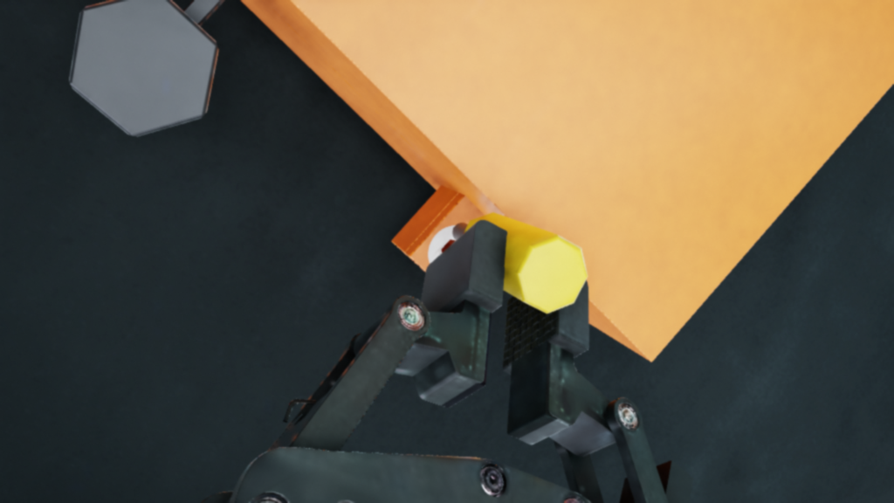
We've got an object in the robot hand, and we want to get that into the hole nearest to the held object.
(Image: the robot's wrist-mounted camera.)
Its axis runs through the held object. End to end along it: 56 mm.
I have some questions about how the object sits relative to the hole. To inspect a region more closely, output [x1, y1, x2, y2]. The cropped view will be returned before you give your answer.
[360, 140, 520, 300]
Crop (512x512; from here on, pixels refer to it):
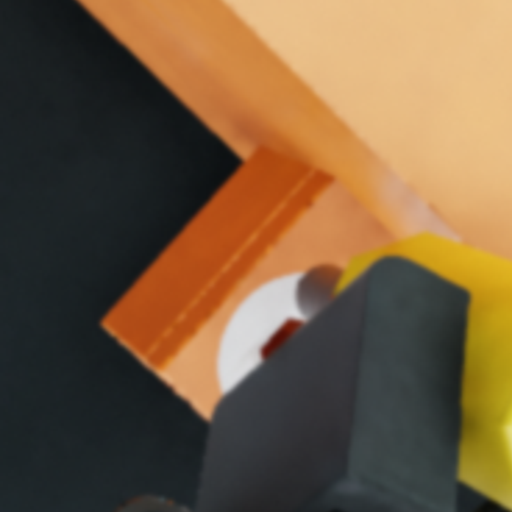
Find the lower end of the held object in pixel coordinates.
[308, 287]
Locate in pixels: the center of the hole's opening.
[302, 360]
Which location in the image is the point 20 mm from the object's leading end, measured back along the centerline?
[398, 329]
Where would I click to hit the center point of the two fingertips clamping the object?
[473, 418]
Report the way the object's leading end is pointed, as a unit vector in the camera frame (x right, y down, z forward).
[-0.31, -0.18, 0.93]
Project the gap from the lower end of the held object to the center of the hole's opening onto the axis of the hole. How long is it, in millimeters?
7.1 mm
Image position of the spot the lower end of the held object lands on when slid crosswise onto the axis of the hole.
[329, 378]
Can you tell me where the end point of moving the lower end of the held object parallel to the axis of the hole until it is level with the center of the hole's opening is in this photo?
[282, 272]
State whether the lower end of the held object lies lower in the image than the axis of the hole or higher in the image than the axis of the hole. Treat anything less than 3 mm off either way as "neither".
higher
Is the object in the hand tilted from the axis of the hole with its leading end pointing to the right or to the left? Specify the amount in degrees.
0.5° left
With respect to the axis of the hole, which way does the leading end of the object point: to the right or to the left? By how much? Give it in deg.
0.5° left
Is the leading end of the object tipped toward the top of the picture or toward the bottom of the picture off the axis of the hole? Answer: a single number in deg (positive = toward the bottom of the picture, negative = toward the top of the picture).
1.7
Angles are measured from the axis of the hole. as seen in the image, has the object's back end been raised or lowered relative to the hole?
it's been raised.
